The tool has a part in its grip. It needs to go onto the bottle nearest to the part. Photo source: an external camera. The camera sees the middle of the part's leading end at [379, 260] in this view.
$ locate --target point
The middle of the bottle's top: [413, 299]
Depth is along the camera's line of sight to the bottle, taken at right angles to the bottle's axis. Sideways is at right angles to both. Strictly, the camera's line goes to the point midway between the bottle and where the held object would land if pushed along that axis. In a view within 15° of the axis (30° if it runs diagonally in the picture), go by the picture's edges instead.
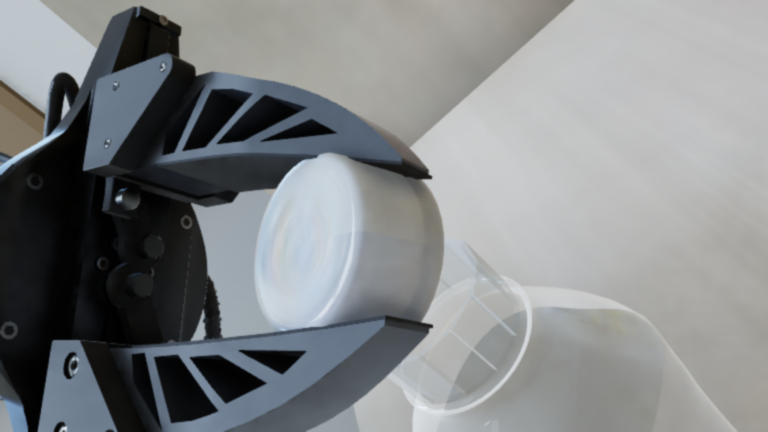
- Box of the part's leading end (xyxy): [324, 169, 446, 355]
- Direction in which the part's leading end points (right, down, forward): [0.76, 0.20, 0.62]
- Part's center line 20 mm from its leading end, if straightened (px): [316, 205]
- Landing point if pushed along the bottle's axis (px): [420, 296]
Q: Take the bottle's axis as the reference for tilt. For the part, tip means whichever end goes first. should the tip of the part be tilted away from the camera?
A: no
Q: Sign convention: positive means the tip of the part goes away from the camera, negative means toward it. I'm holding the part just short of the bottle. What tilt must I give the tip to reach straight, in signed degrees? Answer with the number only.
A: -11.6
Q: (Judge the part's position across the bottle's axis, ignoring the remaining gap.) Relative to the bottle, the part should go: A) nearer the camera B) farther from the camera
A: B
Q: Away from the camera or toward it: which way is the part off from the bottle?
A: toward
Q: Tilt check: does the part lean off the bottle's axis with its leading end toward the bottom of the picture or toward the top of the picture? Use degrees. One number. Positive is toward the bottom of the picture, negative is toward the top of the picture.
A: -22.3
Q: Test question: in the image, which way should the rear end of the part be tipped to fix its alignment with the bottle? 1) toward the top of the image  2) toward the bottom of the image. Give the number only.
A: 1
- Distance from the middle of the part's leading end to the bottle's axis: 0.0021 m
